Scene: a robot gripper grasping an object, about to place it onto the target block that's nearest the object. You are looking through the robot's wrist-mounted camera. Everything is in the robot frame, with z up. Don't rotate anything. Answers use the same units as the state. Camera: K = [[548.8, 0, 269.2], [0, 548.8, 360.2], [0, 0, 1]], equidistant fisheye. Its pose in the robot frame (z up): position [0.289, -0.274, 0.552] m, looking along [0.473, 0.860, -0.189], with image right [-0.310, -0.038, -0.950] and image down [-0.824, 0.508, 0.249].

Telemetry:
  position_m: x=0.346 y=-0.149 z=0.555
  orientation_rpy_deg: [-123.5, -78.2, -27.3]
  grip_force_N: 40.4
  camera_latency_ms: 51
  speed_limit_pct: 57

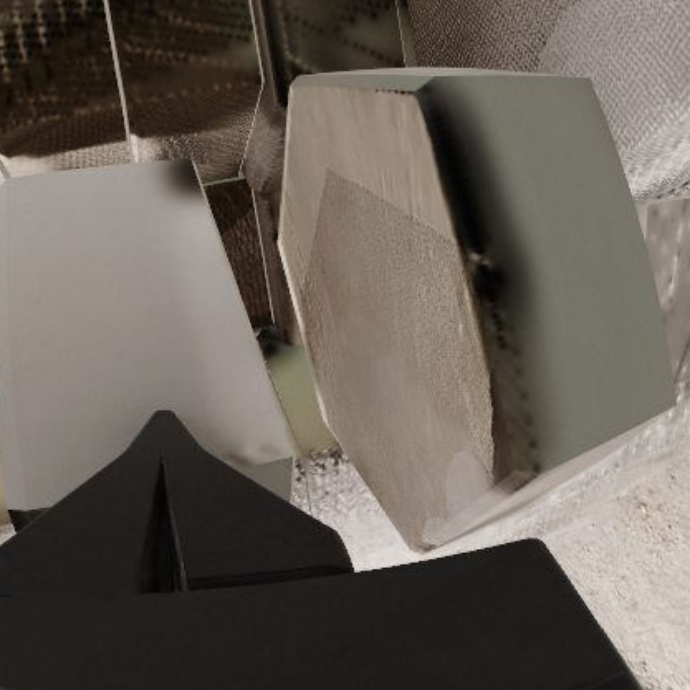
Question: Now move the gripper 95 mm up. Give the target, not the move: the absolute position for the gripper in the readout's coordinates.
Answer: x=0.346 y=-0.149 z=0.650
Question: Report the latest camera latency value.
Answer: 51 ms
